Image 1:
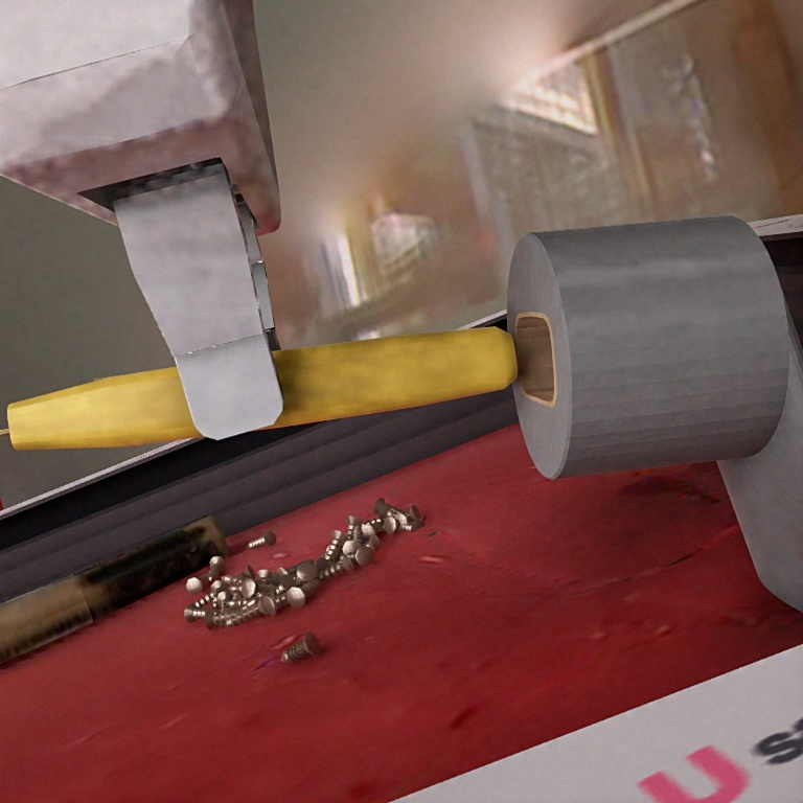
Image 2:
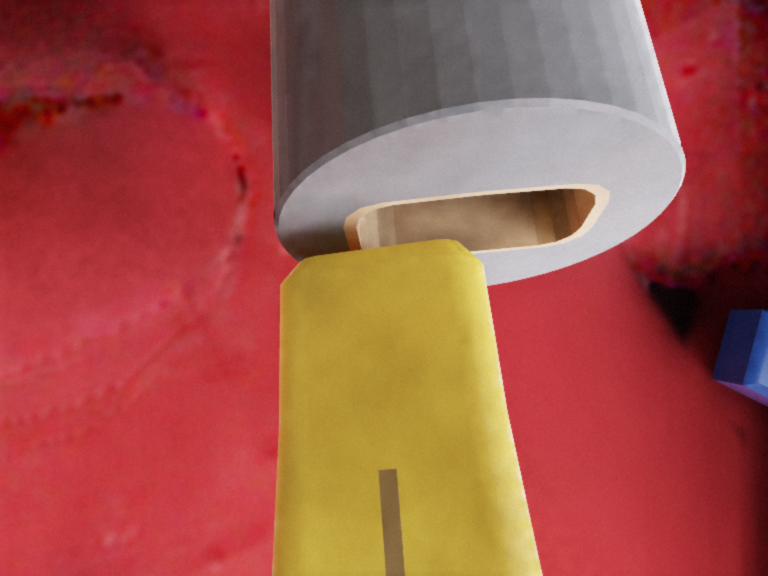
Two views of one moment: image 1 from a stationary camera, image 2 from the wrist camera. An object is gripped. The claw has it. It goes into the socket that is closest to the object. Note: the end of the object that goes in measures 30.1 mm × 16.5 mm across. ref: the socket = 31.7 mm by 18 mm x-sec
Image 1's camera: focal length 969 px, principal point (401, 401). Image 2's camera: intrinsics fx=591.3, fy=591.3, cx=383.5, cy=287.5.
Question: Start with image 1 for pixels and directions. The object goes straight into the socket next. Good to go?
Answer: No. Tilt the object's rear end 3° toward the top of the picture, pivoting on its leading end. Roll it 7° clockwise, as seen from its rear end. Shift the object 12.9 mm to the near side. Then slide it straight in.
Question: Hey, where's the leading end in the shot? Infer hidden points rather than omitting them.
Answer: (506, 358)
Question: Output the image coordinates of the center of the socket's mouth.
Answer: (534, 357)
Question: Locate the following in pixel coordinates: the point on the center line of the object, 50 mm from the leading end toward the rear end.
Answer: (292, 390)
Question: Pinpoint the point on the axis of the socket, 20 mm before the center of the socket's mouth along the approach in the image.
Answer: (444, 366)
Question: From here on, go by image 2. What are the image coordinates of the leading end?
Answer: (382, 259)
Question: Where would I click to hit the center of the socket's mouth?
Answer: (472, 226)
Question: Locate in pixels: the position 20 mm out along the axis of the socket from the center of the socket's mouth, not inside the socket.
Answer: (493, 369)
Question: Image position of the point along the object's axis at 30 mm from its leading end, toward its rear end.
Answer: (399, 489)
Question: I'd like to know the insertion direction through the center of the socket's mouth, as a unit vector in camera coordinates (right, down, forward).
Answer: [-0.08, -0.94, 0.33]
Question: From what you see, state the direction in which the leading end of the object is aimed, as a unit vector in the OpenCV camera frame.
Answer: [-0.07, -0.95, 0.29]
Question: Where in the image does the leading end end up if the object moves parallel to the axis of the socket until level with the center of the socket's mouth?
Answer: (380, 237)
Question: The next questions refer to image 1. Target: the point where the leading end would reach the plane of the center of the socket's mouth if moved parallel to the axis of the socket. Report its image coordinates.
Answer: (521, 356)
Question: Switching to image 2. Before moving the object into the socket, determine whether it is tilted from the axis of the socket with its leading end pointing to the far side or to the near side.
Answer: near side
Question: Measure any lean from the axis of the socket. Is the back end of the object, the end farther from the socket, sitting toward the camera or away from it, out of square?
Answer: Away from it
